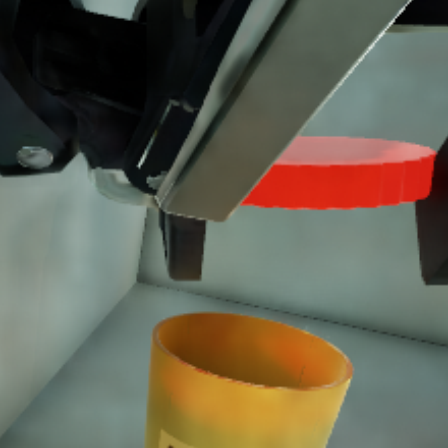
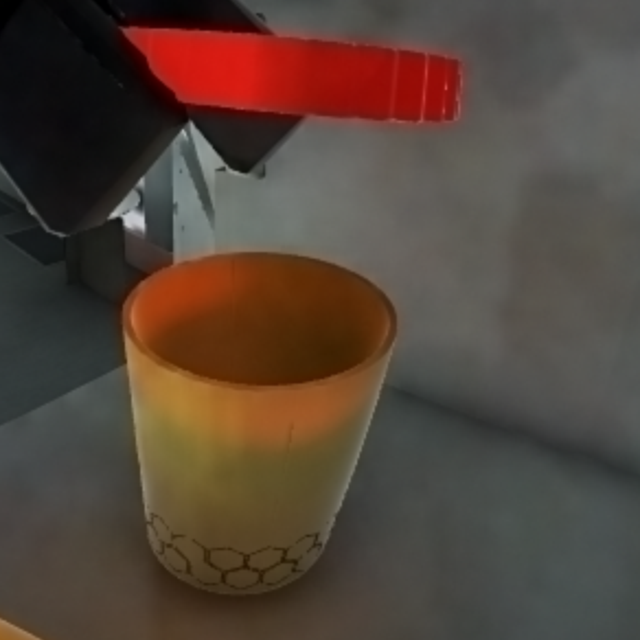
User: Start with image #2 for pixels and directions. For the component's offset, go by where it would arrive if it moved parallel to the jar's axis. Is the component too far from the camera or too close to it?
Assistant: Too close to the camera, by 5 mm.
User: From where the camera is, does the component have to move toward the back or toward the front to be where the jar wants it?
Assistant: back
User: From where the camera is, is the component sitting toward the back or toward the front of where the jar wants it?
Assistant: front
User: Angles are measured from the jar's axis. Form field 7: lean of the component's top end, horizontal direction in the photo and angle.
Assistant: Right, 4.7°
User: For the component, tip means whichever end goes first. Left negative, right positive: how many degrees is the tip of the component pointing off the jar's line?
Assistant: -4.7°
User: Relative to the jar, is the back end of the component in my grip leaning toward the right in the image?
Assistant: Yes
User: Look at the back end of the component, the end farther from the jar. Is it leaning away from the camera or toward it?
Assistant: Away
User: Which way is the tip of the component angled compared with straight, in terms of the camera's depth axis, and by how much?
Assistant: Toward the camera, 8.1°
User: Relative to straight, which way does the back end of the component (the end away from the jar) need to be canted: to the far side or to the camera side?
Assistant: Camera side
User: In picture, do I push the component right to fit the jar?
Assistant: No
